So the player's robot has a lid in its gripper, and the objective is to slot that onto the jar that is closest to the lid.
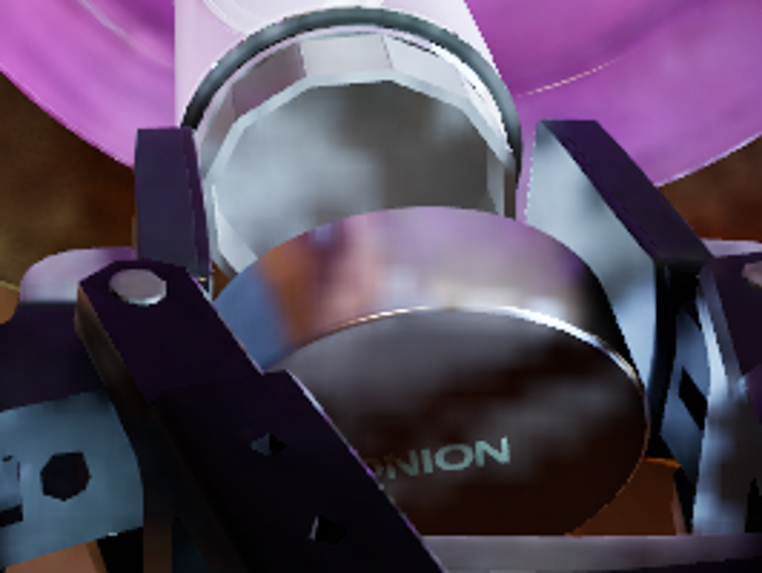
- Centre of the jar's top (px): (359, 208)
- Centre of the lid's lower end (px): (399, 353)
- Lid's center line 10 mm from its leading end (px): (419, 435)
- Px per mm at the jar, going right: 8.5
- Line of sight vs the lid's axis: 52.0°
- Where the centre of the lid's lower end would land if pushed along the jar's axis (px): (371, 238)
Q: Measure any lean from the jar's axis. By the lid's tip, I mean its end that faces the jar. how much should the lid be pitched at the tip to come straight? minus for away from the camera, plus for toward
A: -12.2°
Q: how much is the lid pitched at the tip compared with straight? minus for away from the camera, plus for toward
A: +12.2°
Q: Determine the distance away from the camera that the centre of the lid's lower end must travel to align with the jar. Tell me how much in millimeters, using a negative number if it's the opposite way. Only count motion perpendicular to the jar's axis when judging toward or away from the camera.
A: -4.4
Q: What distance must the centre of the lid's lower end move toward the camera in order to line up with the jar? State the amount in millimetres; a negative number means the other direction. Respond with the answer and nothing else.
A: 4.4
